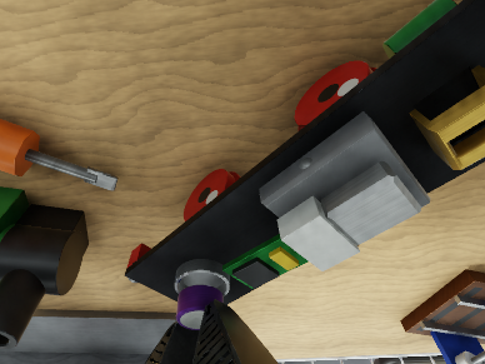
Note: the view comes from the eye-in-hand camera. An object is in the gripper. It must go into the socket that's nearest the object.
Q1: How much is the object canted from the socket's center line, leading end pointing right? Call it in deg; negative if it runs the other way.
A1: -2

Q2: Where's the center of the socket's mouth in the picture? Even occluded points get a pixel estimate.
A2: [202, 287]

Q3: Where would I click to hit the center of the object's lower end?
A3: [200, 296]

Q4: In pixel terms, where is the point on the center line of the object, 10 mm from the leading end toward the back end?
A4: [199, 320]

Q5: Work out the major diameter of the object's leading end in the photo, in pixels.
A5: 45 px

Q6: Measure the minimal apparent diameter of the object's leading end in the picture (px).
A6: 23 px

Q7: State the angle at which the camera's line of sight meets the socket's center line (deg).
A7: 57°

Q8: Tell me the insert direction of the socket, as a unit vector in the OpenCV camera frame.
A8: [-0.01, -0.62, 0.78]

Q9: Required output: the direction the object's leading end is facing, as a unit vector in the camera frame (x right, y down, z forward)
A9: [-0.03, -0.65, 0.76]

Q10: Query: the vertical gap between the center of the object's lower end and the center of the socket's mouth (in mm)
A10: 4 mm

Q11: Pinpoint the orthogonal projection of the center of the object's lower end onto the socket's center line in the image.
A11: [201, 295]

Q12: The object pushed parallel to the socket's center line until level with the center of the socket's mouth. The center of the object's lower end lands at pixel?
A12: [201, 287]
